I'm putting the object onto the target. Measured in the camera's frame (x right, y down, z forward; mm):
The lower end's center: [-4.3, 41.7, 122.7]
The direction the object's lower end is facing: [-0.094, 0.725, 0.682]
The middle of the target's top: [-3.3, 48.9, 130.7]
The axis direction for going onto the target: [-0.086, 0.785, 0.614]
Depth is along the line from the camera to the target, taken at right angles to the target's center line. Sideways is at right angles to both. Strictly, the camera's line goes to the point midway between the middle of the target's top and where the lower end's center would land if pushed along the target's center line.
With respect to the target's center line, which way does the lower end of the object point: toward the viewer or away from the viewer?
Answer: Away
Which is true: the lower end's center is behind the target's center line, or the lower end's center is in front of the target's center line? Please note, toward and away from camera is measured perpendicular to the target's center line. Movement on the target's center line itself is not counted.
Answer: In front
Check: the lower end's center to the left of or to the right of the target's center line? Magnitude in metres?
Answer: Left, 0.0017 m
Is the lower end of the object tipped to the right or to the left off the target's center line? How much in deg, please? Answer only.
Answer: Left, 0.9°
